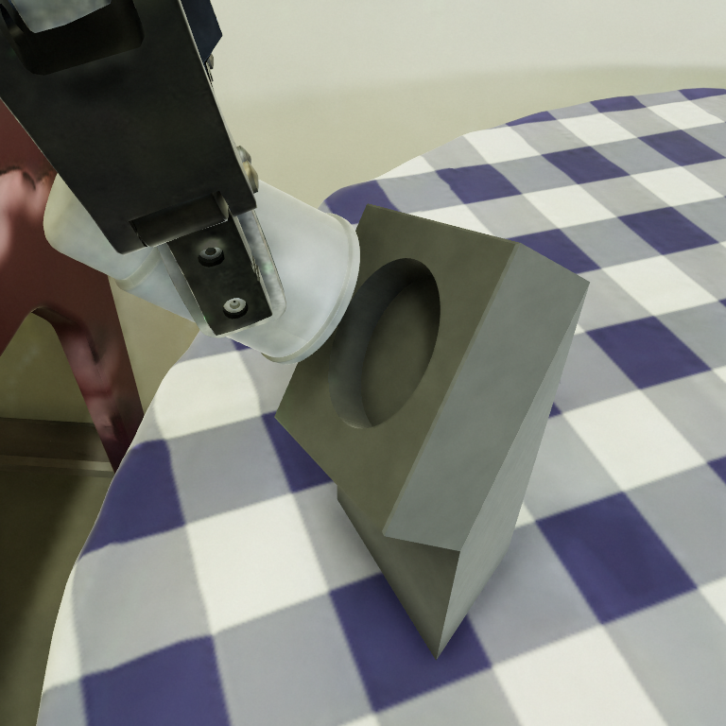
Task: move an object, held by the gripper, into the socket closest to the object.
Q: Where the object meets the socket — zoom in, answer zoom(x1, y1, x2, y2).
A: zoom(190, 140, 530, 480)
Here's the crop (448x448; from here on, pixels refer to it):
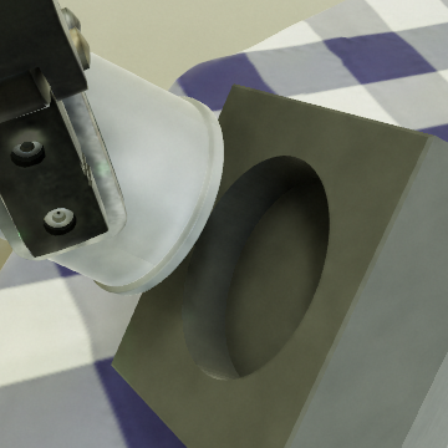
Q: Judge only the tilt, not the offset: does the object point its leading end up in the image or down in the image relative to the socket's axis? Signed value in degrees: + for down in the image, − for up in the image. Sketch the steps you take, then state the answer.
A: Leading end at [153, 197]
10 mm back along its center line: [116, 179]
If it were straight, that would be at [114, 181]
The difference has a component of 2.4 px up in the image
At about 4.79 px/mm, that's 2.4 / 4.79 = 0.5 mm
Its back end leans asin(0.5 / 10) = 3° that way, so its leading end points down in the image
Final answer: 3
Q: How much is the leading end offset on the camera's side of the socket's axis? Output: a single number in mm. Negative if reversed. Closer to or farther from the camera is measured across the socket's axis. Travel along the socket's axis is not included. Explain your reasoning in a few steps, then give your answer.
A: Leading end at [153, 197], socket at [249, 265]
Gap along the axis ≈ 16.1 mm
Pushed straight in, it lands at [213, 222]
Its miss has a component of 49.0 px farther from the camera
Scale that way ≈ 2.41 px/mm
Offset = 49.0 / 2.41 = 20.3 mm
Final answer: -20.3
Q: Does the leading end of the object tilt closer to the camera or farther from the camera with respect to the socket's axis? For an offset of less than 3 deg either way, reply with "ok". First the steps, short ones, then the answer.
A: Leading end at [153, 197]
10 mm back along its center line: [116, 179]
If it were straight, that would be at [114, 181]
The difference has a component of 1.6 px closer to the camera
At about 1.92 px/mm, that's 1.6 / 1.92 = 0.8 mm
Its back end leans asin(0.8 / 10) = 5° that way, so its leading end points farther from the camera
Final answer: Farther
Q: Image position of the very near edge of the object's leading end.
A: [209, 218]
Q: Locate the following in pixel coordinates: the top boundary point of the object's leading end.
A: [196, 101]
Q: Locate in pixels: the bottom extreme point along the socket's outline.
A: [205, 374]
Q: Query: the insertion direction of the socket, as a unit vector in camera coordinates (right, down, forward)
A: [0.79, 0.29, 0.53]
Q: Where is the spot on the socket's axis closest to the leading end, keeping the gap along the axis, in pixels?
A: [185, 241]
